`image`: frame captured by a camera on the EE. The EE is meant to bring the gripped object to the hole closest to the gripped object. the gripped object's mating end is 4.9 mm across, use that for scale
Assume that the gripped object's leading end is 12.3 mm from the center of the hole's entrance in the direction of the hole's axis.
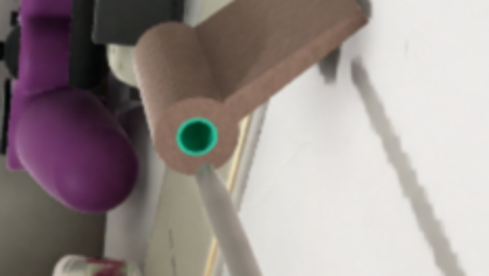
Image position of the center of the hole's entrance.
(197, 136)
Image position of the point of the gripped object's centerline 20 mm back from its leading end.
(226, 225)
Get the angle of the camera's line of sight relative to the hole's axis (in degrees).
26
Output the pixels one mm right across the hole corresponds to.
5.5
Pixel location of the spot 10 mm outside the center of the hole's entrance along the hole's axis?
(204, 160)
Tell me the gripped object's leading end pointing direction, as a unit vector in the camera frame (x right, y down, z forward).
[-0.18, -0.51, 0.84]
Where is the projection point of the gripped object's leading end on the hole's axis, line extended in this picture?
(206, 166)
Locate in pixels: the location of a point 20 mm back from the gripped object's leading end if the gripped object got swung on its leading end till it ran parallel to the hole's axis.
(220, 218)
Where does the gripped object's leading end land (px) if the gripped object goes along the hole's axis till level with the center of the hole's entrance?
(193, 135)
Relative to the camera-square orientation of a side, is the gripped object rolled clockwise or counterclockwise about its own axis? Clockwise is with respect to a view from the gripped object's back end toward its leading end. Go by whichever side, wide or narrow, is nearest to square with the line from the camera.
Counterclockwise
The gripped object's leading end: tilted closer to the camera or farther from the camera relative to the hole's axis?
Closer
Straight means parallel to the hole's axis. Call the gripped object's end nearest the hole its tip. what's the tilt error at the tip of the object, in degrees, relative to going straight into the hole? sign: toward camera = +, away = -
+4°
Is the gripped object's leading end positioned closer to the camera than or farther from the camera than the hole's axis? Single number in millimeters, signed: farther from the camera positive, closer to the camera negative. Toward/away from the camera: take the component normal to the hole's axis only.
-0.6
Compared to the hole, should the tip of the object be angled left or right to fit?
Right.
